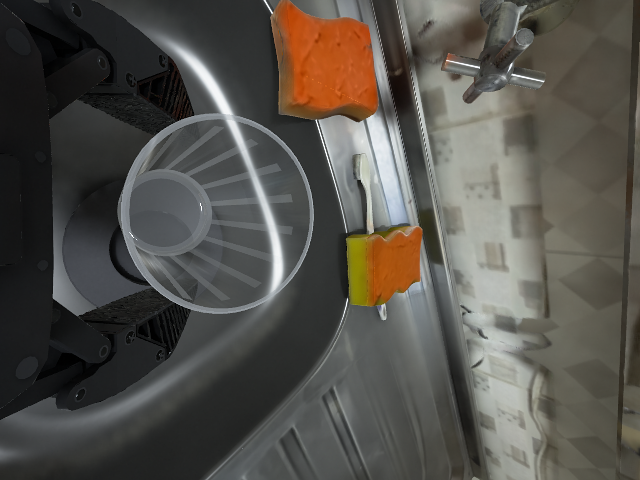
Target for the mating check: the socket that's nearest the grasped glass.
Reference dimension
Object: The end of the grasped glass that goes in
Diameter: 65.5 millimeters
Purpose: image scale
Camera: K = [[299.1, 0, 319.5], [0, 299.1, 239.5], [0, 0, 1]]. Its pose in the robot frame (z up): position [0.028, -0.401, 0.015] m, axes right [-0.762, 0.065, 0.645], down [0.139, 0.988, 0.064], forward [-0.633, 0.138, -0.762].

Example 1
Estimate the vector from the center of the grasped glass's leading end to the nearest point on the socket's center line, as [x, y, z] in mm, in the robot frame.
[4.1, 30.2, 0.0]
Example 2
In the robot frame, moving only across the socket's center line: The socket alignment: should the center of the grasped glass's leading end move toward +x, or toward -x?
+x
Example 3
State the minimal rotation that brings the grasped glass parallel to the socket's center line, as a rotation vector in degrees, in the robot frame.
[1, 0, 0]
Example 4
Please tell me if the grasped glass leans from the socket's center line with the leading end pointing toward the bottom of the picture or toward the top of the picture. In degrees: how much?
up, 1 degree
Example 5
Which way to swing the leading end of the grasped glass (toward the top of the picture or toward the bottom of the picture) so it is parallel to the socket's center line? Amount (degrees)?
down, 1 degree
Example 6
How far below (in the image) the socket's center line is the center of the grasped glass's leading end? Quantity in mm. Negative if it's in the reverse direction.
-30.5
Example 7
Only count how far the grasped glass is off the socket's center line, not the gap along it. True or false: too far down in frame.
False
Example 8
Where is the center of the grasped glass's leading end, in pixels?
(165, 213)
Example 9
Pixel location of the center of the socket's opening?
(155, 248)
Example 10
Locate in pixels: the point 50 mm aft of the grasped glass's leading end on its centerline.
(184, 214)
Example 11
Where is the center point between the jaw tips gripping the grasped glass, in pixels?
(201, 214)
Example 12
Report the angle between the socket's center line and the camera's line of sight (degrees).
12 degrees
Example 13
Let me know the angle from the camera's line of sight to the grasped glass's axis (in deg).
13 degrees
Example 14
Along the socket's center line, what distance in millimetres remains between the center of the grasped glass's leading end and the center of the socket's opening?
Hard to tell when looking along the axis: probably 24 to 55 mm. A side view would help.
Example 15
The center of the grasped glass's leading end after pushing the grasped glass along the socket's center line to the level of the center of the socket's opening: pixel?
(155, 213)
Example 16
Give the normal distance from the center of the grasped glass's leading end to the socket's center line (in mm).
30.5 mm
